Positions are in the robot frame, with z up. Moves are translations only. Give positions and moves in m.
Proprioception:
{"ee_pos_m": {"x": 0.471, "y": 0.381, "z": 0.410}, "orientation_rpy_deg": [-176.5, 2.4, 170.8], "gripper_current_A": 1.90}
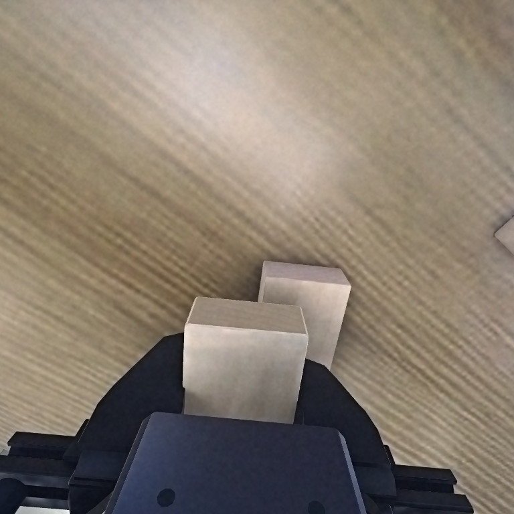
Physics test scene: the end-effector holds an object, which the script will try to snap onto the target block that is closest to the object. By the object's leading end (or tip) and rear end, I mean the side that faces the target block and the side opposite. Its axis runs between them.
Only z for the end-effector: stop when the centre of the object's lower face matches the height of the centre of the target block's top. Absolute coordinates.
{"x": 0.471, "y": 0.381, "z": 0.388}
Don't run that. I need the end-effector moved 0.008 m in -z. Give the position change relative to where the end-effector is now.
{"x": 0.000, "y": 0.000, "z": -0.008}
